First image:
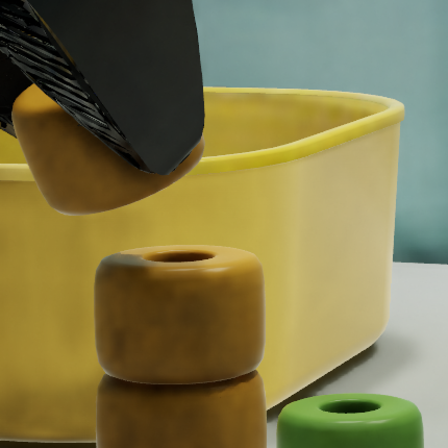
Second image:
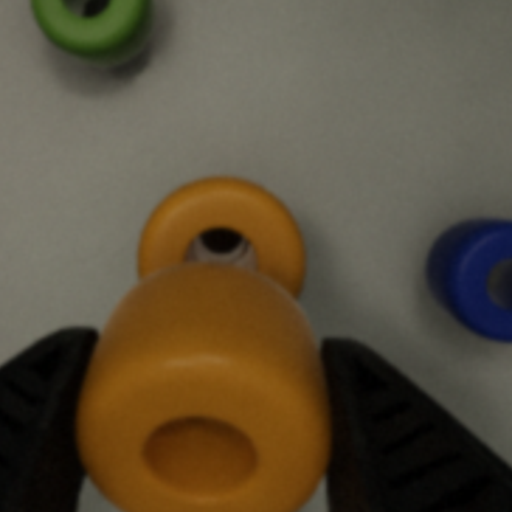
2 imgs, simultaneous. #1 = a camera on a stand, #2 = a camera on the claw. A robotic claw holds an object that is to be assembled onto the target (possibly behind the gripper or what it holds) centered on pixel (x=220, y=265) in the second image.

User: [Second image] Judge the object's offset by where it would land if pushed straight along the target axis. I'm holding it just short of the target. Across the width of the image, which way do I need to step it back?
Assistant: To the right.
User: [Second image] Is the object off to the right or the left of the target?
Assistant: It's off to the left.
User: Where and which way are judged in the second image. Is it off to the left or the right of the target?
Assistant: left
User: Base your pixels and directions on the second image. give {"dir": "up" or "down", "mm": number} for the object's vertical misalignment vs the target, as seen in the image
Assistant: {"dir": "down", "mm": 8.1}
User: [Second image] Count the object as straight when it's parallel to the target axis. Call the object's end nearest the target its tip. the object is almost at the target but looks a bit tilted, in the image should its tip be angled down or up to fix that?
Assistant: its tip should be angled down.
